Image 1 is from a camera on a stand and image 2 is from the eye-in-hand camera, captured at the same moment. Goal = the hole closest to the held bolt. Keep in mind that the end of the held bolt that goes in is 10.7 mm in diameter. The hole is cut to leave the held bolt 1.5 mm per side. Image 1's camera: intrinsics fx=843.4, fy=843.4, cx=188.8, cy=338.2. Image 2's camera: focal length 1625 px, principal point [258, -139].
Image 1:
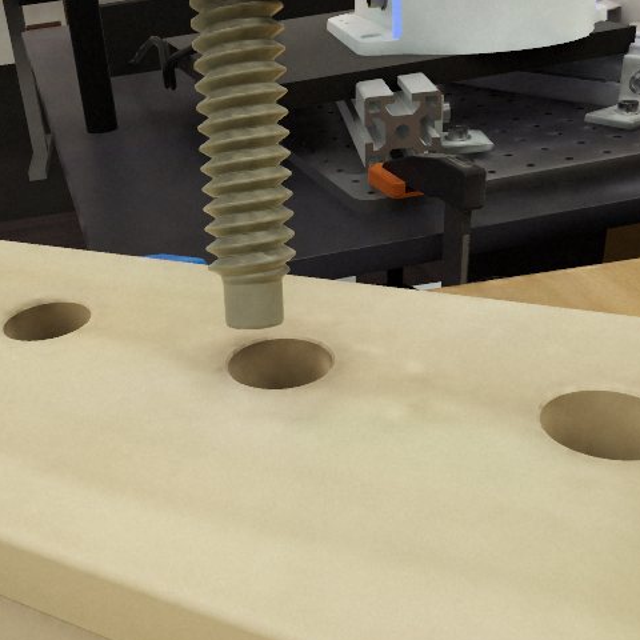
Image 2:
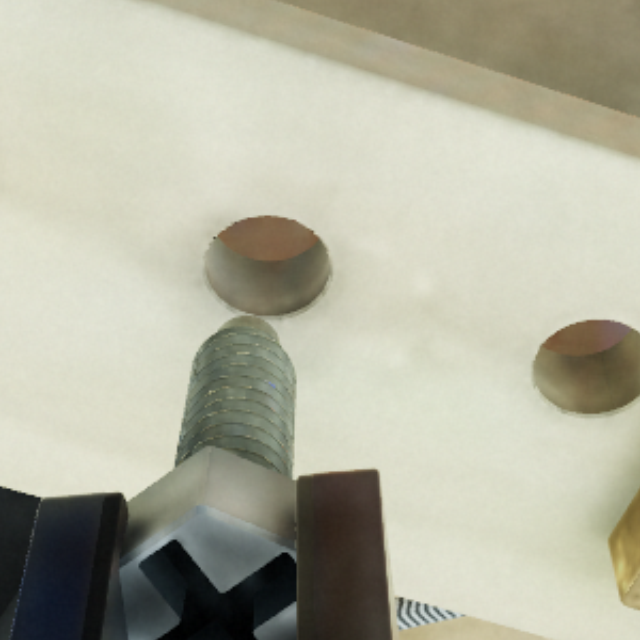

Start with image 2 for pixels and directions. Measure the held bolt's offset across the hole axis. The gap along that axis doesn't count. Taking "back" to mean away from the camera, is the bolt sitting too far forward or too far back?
too far back
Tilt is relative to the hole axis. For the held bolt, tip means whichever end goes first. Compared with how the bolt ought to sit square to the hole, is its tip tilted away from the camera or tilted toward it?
Away from the camera
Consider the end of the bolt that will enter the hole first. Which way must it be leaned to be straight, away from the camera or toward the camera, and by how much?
Toward the camera, 17°
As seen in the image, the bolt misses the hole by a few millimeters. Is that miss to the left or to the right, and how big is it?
To the left, 2 mm
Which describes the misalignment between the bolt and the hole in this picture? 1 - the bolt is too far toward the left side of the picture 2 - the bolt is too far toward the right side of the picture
1
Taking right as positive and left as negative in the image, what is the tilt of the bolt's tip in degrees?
2°
